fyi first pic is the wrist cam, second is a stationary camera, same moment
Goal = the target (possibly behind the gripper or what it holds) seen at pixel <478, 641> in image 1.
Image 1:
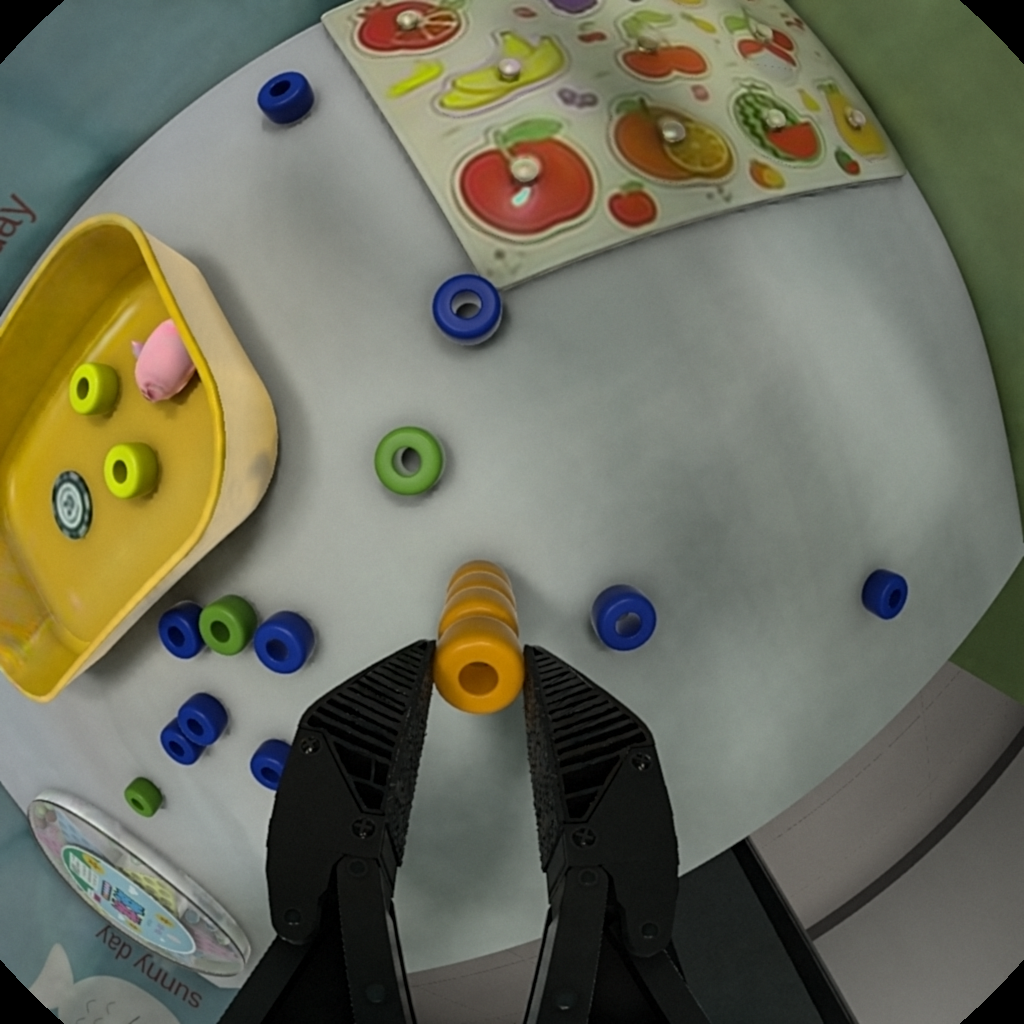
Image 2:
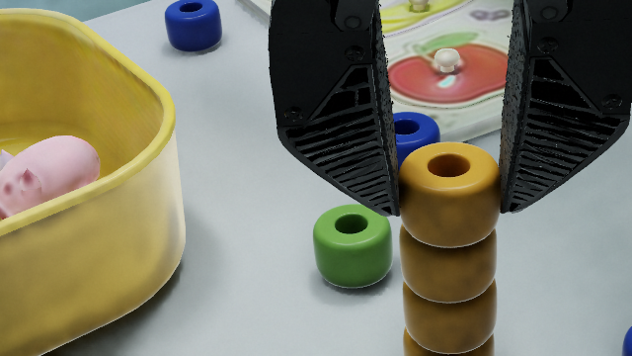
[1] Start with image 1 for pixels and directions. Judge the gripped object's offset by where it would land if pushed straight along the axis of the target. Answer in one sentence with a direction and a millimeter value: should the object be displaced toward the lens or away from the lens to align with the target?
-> It should be displaced 2.5 mm toward the lens.

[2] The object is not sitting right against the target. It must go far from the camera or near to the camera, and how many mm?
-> Near to the camera, by 2.5 mm.

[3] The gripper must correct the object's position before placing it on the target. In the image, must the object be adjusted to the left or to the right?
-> To the left
